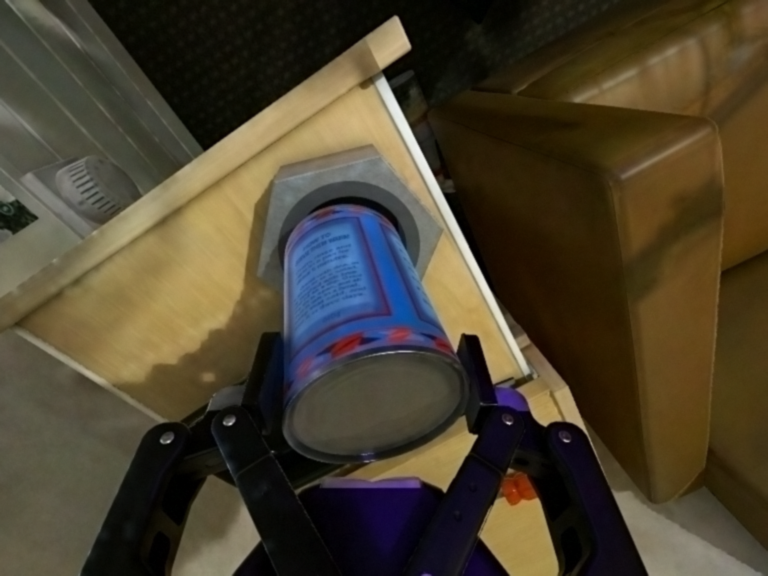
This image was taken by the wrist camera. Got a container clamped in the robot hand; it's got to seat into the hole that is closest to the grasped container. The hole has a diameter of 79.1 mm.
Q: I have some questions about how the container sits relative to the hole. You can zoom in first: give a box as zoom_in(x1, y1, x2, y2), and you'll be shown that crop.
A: zoom_in(150, 190, 500, 540)
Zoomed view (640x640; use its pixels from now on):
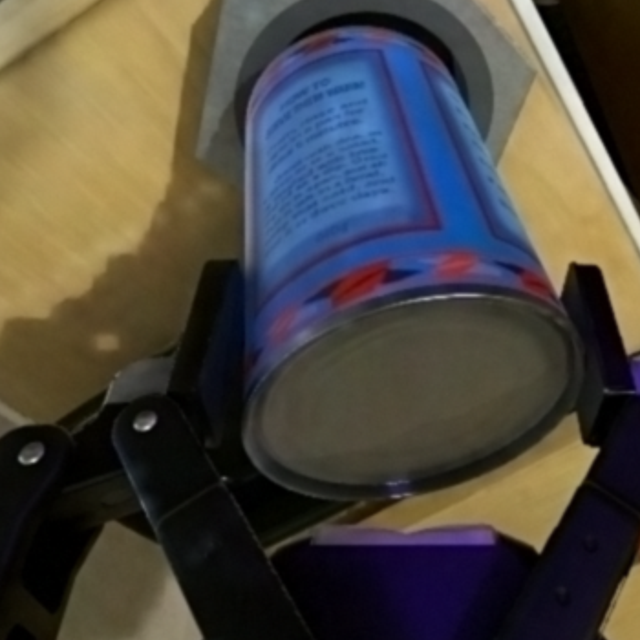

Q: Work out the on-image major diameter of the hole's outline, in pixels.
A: 208 px

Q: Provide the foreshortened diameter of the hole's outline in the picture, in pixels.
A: 188 px

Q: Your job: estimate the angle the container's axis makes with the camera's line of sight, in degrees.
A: 34°

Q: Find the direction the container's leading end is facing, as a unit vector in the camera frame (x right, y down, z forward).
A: [-0.21, -0.62, 0.76]

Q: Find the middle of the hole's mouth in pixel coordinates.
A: (367, 114)

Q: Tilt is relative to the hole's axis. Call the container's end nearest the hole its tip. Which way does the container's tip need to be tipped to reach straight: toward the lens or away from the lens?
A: Away from the lens, by 8°.

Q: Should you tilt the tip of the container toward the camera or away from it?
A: away

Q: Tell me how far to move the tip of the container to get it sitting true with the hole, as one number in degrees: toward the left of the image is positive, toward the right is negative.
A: -3°

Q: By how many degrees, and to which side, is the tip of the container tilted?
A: 3° to the left

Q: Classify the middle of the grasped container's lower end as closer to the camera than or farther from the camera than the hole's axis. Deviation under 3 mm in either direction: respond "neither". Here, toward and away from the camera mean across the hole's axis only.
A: closer

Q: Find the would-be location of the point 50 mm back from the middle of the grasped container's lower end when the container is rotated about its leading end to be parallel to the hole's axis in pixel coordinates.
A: (366, 200)

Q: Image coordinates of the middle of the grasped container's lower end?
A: (355, 123)

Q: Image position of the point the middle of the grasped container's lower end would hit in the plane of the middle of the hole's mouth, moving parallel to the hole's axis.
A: (352, 98)

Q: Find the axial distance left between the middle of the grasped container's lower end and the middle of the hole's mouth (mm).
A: 21.5 mm
